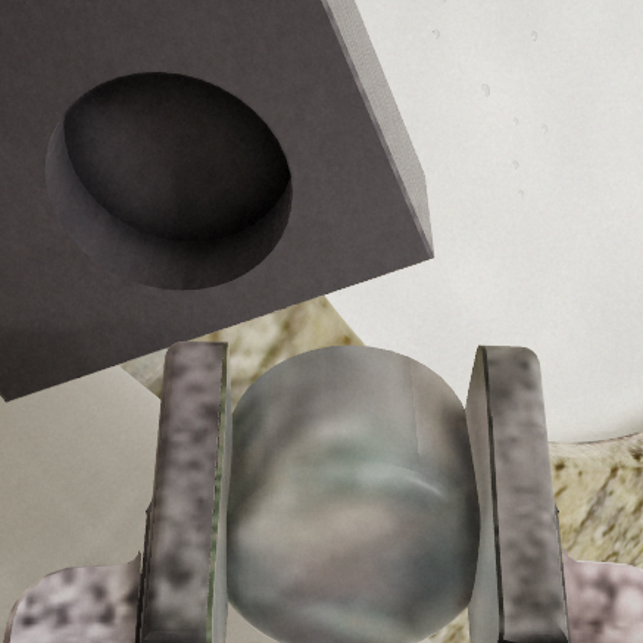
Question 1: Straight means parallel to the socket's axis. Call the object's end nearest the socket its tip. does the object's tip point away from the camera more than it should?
yes
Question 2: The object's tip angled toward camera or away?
away
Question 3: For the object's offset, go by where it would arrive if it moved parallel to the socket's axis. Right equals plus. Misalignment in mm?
26 mm
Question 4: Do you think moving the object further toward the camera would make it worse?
No
